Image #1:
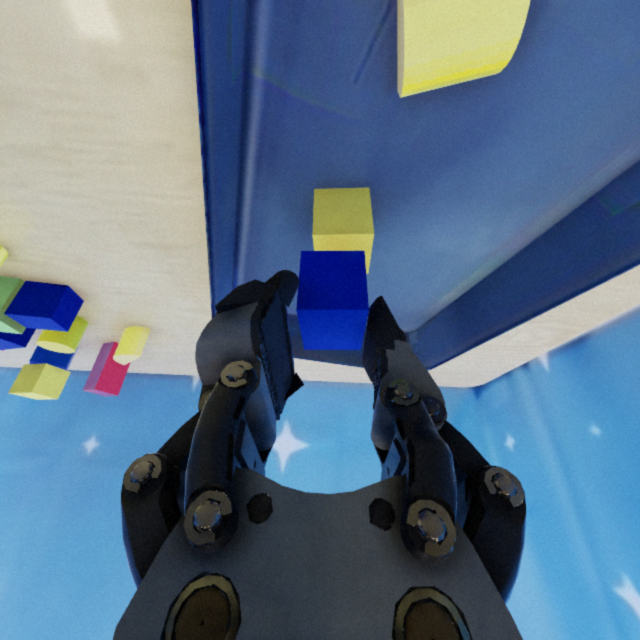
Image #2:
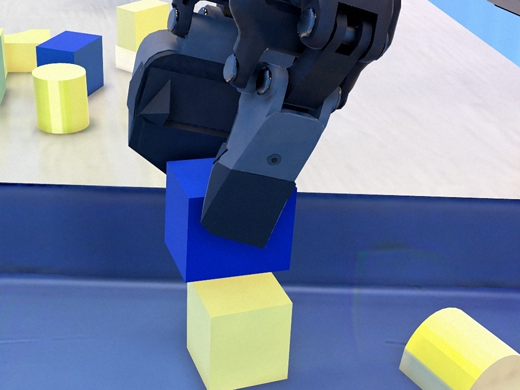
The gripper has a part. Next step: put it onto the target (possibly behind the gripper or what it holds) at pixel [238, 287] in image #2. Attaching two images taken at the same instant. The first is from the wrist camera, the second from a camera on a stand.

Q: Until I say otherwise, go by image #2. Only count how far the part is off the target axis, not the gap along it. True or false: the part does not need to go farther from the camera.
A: True

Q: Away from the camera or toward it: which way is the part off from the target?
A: away

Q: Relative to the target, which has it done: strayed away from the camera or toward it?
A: away

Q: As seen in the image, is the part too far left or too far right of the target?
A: Too far left

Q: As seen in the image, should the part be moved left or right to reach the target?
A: Right

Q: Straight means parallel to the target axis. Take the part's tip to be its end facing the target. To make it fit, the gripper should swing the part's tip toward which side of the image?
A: Right

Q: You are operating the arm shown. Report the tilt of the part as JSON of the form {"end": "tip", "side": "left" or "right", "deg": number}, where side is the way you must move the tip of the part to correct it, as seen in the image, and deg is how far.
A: {"end": "tip", "side": "right", "deg": 2}
